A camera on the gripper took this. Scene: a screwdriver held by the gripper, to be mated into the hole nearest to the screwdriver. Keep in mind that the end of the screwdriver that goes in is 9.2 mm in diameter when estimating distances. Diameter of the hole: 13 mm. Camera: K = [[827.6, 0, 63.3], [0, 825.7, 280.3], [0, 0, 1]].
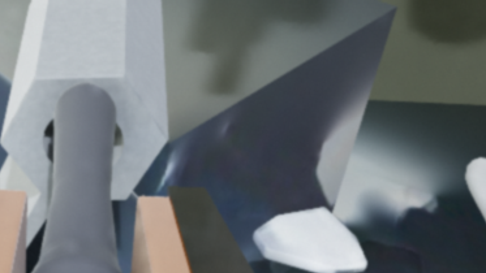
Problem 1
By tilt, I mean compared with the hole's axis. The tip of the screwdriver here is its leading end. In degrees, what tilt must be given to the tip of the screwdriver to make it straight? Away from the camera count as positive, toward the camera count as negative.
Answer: -4°
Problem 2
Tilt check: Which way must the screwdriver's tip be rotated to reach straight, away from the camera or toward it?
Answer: The tip must be rotated 4° toward the camera.
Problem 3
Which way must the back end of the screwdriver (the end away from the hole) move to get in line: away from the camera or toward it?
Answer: Away from the camera
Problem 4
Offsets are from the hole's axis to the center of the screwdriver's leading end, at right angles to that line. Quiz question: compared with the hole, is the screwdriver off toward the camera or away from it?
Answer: Toward it
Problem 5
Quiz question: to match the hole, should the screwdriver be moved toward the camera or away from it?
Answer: Away from it
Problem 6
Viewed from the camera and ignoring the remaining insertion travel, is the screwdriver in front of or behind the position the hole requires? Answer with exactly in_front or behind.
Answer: in_front
